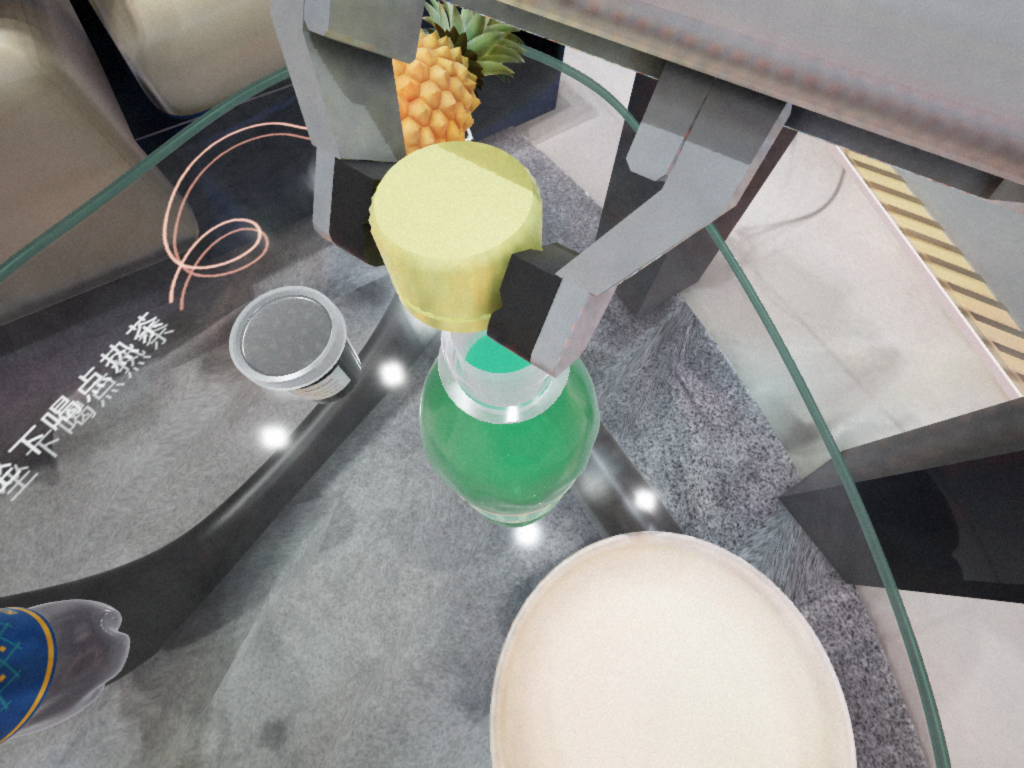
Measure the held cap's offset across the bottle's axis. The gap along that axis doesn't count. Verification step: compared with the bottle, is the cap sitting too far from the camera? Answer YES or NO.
YES

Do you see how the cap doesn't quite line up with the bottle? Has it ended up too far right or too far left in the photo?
It's ended up too far left.

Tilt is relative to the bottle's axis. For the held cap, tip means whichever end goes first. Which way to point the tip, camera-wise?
Away from the camera.

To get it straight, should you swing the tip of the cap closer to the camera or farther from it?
farther

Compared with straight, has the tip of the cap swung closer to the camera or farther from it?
closer
